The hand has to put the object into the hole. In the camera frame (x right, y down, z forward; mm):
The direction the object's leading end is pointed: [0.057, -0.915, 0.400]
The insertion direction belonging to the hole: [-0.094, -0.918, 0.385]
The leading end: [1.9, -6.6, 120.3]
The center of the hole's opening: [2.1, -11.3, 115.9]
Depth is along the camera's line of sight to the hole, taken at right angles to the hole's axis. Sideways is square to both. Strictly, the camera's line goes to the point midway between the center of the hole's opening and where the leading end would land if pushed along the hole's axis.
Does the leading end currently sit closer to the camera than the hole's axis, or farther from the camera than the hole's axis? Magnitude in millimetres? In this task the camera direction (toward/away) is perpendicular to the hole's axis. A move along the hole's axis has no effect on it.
5.8 mm farther
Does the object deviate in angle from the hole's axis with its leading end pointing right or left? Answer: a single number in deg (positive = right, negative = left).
9
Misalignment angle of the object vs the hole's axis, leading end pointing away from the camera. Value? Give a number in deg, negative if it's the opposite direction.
1
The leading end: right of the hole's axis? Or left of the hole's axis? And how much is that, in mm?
0.9 mm left
